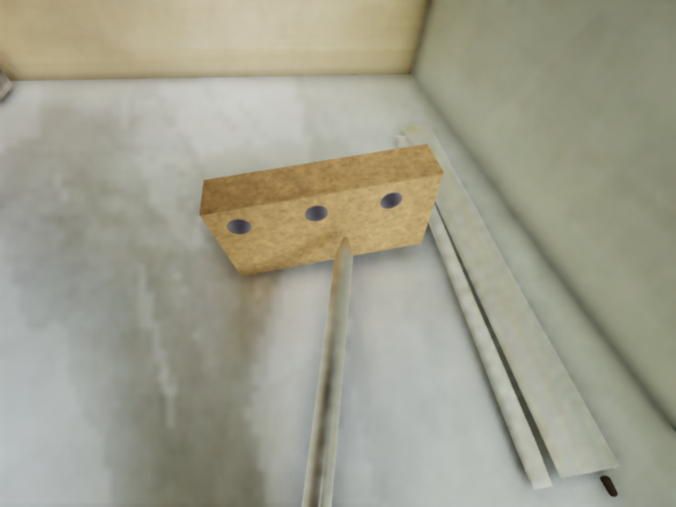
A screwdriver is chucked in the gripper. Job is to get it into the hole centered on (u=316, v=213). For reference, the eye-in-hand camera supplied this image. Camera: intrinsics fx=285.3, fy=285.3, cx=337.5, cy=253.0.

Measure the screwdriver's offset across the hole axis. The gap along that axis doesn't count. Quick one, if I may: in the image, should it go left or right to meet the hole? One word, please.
left
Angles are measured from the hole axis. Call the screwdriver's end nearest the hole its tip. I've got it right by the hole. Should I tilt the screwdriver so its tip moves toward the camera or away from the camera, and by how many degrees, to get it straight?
Tip toward the camera, 3°
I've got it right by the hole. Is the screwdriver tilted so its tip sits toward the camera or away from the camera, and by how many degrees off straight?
Tip away from the camera, 3°
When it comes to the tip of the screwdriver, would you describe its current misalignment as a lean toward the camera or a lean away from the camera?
Away
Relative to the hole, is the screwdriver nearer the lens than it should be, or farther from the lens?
Farther
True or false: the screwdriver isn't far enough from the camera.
False
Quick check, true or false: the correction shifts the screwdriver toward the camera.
True
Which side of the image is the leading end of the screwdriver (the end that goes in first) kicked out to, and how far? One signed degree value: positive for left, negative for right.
-16°
